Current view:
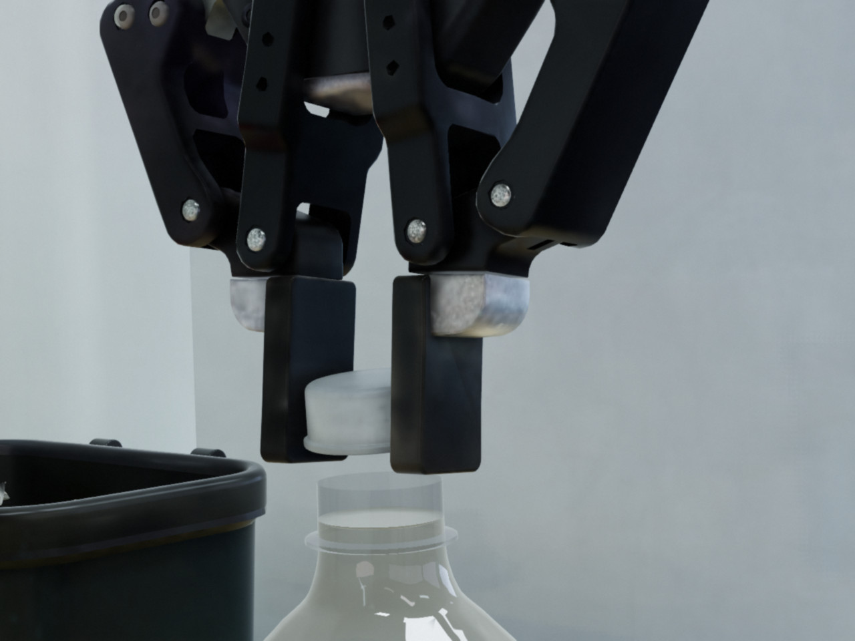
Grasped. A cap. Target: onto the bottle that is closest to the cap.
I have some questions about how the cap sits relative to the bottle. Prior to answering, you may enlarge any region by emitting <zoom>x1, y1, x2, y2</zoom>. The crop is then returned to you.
<zoom>290, 300, 550, 560</zoom>
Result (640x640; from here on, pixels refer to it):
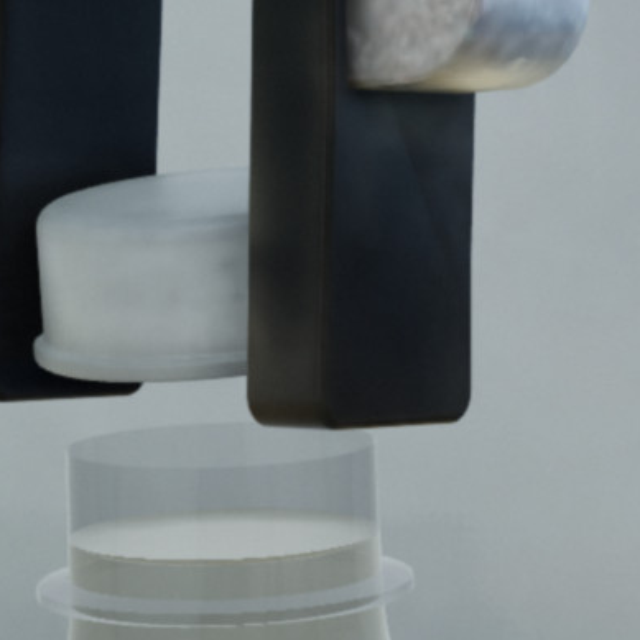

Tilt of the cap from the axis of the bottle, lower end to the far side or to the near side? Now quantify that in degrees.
5° to the far side

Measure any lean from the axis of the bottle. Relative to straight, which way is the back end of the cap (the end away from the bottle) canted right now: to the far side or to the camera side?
Camera side
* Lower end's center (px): (215, 342)
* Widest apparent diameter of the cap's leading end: 362 px
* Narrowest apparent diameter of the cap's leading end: 72 px
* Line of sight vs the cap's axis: 79°
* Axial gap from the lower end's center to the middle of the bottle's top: 15.6 mm
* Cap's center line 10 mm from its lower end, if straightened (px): (211, 219)
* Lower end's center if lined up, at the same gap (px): (218, 342)
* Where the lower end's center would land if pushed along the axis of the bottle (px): (221, 532)
